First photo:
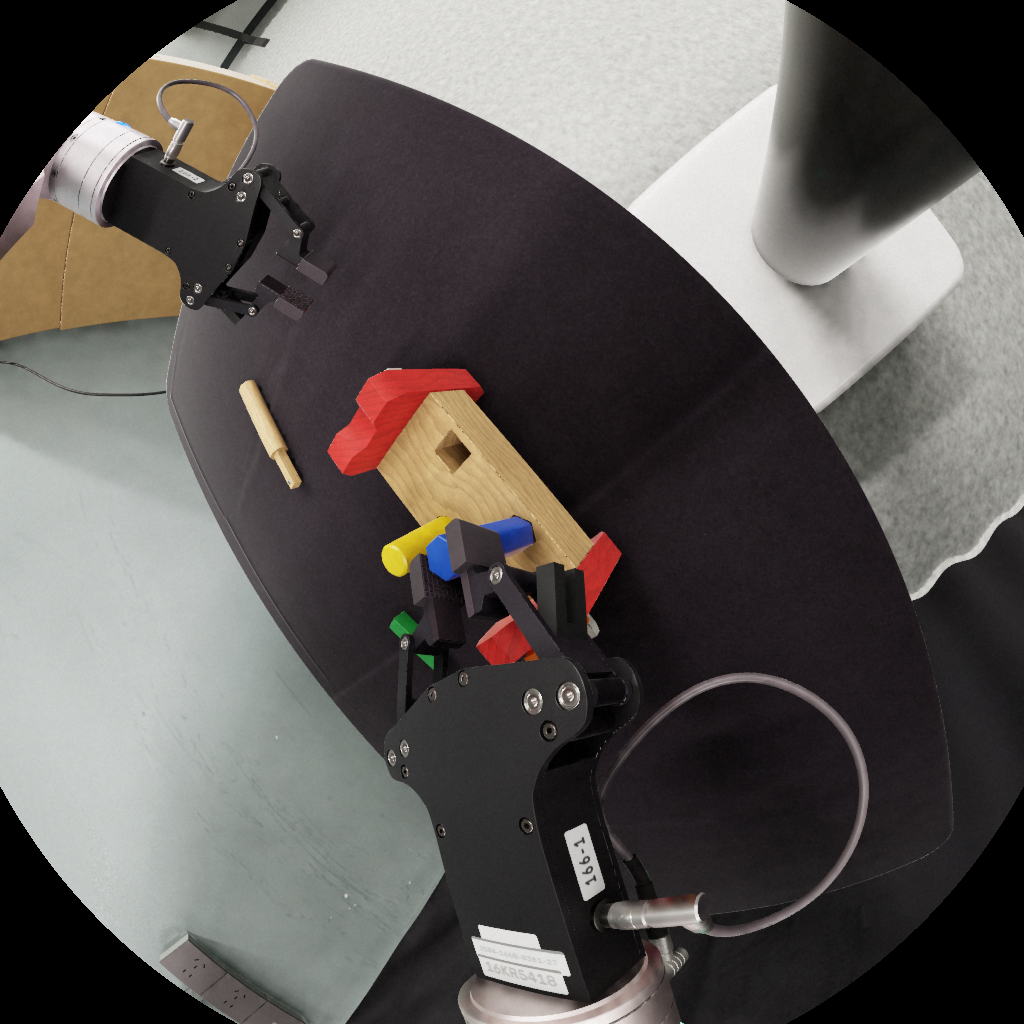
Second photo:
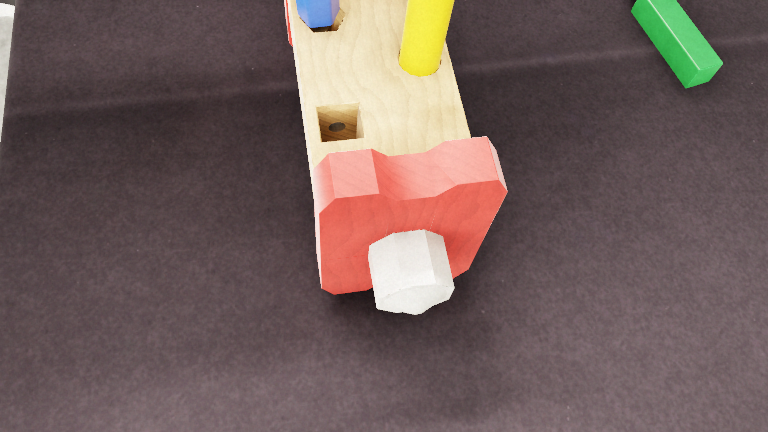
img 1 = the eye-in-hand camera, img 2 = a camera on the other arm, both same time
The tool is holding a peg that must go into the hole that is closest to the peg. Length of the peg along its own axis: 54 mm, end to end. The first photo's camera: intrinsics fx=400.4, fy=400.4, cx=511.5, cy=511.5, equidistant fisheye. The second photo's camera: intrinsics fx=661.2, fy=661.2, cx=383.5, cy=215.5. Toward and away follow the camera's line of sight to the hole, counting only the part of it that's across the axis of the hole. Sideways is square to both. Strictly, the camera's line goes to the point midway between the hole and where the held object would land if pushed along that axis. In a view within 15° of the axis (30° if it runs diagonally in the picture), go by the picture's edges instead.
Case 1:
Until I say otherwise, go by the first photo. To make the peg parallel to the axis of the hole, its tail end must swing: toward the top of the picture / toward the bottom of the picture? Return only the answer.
Down

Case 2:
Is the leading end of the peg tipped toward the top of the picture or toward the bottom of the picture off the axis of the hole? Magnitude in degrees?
Down, 11 degrees

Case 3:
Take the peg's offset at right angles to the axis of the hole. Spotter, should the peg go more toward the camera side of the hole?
No
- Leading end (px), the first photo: x=519, y=534
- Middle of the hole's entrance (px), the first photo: x=518, y=533
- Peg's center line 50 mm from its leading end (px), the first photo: x=448, y=556
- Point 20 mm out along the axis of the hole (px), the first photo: x=498, y=549
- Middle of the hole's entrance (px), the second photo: x=322, y=16
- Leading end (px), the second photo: x=318, y=11
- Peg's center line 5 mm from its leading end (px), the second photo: x=317, y=3
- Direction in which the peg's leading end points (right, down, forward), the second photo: [-0.04, 0.26, 0.96]
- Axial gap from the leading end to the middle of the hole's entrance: 2 mm
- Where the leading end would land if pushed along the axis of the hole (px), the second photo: x=318, y=15
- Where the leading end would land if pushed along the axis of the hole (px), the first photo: x=521, y=532

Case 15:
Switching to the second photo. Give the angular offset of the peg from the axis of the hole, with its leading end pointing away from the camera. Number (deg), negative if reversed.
11
